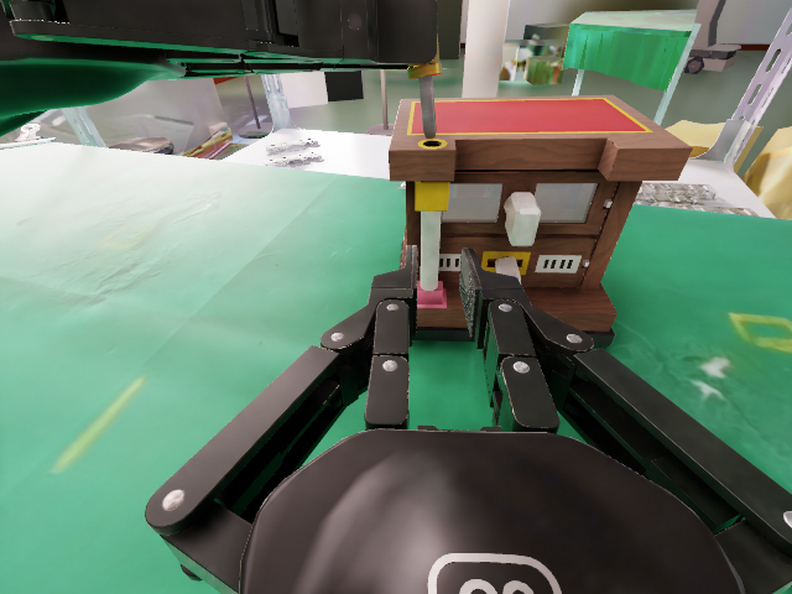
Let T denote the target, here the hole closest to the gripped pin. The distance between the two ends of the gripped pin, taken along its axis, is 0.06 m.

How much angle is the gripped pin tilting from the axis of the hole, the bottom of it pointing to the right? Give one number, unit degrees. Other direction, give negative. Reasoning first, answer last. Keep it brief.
Bottom at (430, 138)
20 mm back along its center line: (426, 87)
If it were straight, that would be at (431, 88)
The difference has a component of 6.1 px to the left
At about 2.4 px/mm, that's 6.1 / 2.4 = 2.5 mm
Its top leans asin(2.5 / 20) = 7° that way, so its bottom points to the right
Answer: +7
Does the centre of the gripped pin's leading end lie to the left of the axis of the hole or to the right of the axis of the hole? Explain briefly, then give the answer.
Bottom at (430, 138), hole at (432, 143)
Gap along the axis ≈ 1.0 mm
Pushed straight in, it lands at (430, 140)
Its miss has a component of 2.0 px to the left
Scale that way ≈ 2.25 px/mm
Offset = 2.0 / 2.25 = 0.9 mm
Answer: left
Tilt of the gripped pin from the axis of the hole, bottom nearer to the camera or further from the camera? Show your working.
If it were straight, the gripped pin would be seen about 72° from end-on
It's seen about 84° from end-on
Its top leans 84 - 72 = 12° further from the camera, so its bottom points nearer to the camera
Answer: nearer
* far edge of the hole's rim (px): (432, 140)
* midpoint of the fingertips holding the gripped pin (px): (429, 35)
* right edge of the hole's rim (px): (440, 143)
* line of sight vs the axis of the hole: 72°
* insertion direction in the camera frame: [0.03, 0.76, 0.65]
